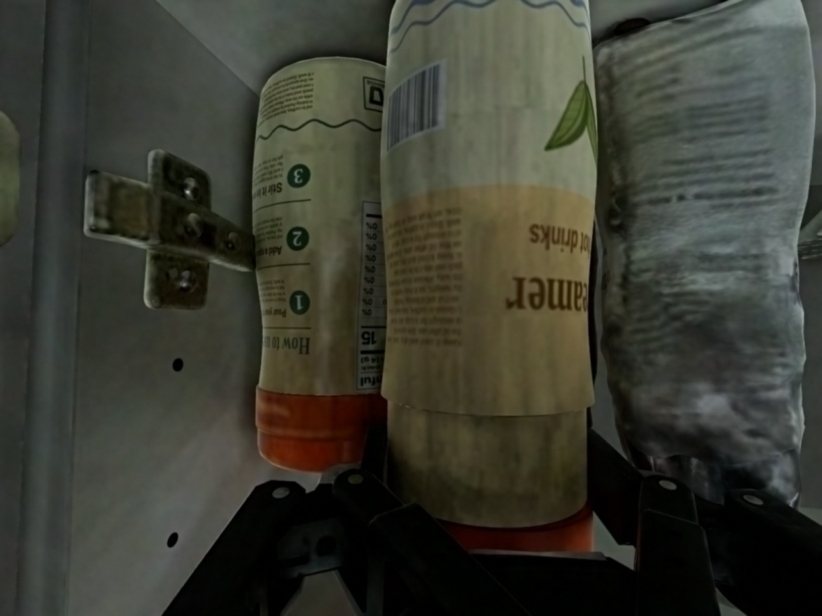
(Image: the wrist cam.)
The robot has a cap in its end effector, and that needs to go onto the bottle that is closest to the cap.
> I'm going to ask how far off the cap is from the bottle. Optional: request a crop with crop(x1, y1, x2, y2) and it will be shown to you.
crop(340, 266, 690, 616)
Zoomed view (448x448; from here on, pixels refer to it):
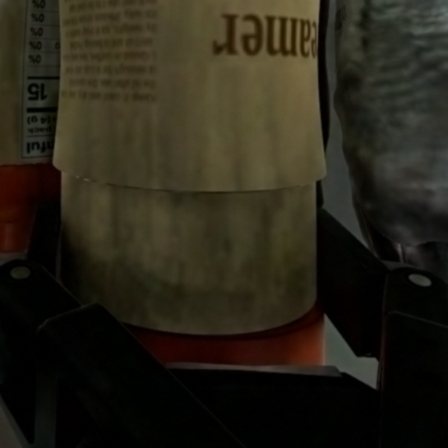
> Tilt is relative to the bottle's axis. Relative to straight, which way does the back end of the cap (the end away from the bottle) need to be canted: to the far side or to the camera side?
Far side
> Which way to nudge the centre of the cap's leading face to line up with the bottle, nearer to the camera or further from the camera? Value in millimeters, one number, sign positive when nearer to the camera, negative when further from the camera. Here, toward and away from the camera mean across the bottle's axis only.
6.4
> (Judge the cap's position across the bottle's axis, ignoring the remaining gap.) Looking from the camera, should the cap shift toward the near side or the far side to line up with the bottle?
Near side
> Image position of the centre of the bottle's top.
(184, 272)
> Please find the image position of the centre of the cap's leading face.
(184, 282)
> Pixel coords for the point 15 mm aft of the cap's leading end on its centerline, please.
(183, 337)
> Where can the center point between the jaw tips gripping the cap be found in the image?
(175, 223)
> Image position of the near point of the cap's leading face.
(184, 335)
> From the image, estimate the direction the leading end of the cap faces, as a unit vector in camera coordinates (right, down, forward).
[0.04, -0.99, 0.12]
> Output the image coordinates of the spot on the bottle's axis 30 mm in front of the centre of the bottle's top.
(184, 383)
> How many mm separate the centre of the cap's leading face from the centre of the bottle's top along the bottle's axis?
5.2 mm
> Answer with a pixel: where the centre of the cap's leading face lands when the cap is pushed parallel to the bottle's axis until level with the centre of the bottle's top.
(184, 264)
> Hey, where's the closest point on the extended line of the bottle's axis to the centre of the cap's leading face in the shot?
(184, 291)
